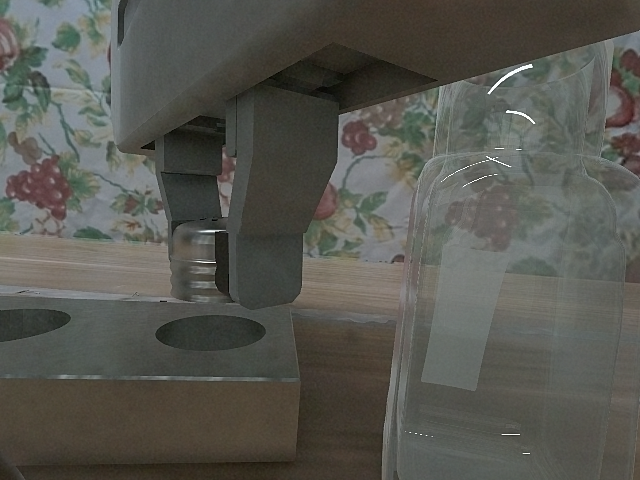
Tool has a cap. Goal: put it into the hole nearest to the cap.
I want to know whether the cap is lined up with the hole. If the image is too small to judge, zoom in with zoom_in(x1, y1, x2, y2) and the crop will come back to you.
zoom_in(90, 170, 300, 380)
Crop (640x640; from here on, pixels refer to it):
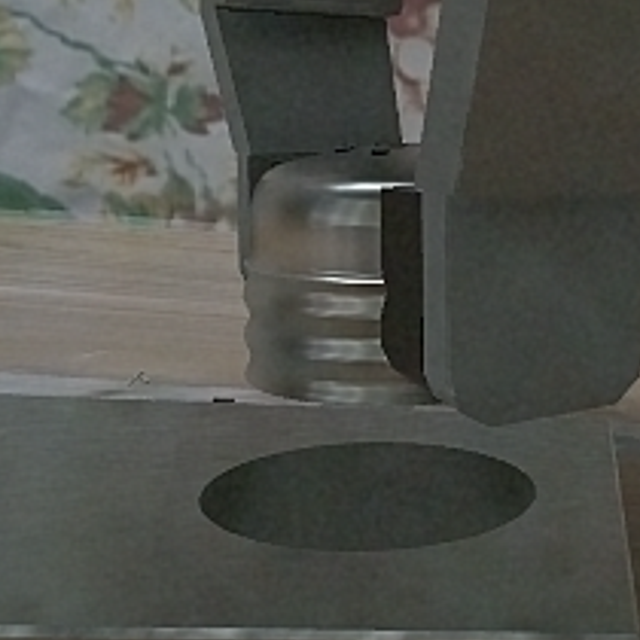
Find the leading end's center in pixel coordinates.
(417, 361)
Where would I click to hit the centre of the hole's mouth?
(374, 488)
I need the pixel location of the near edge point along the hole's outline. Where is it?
(368, 551)
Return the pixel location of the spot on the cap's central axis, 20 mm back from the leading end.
(414, 167)
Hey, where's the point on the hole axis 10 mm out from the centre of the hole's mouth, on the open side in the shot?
(379, 395)
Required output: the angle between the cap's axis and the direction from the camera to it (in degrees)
76°
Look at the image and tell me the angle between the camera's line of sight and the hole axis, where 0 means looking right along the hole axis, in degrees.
71°
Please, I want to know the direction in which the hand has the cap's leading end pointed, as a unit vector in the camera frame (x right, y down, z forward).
[-0.02, 0.99, 0.10]
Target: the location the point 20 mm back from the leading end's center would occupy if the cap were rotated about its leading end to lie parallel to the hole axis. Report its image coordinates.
(427, 167)
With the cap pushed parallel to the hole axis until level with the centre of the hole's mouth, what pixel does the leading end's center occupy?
(409, 495)
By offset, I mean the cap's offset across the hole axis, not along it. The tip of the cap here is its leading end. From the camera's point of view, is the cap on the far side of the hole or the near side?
The near side
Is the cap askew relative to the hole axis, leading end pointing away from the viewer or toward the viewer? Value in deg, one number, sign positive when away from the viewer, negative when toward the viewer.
1
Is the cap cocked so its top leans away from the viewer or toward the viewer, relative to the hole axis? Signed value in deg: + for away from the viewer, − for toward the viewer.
-1
